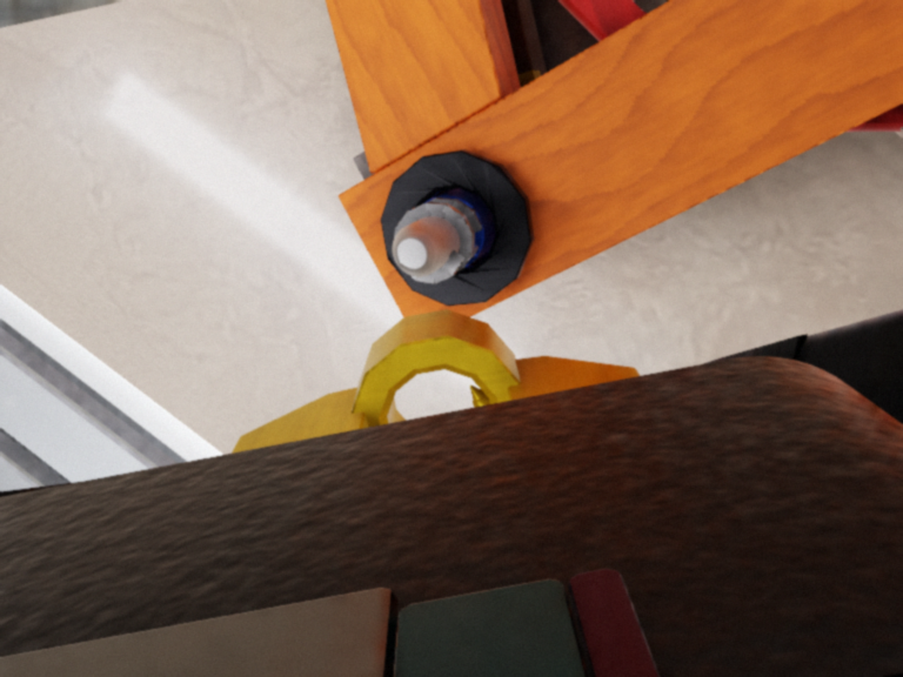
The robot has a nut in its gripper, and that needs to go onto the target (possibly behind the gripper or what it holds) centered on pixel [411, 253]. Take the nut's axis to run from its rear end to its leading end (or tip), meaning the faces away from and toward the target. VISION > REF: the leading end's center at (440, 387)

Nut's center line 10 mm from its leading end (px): (440, 411)
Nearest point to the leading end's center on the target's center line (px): (392, 264)
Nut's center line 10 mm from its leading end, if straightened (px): (419, 410)
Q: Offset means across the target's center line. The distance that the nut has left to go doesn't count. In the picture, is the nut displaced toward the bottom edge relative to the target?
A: Yes
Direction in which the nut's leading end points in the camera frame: [-0.01, -0.27, 0.96]
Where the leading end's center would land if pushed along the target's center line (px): (456, 369)
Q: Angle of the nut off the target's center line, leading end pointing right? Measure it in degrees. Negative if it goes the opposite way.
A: -16
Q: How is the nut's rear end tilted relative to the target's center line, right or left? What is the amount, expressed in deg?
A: 16 degrees right
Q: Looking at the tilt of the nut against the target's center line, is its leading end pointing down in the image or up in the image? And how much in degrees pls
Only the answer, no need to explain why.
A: 1 degree up
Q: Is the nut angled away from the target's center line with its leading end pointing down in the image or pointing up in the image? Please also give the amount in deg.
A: 1 degree up
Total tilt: 16 degrees
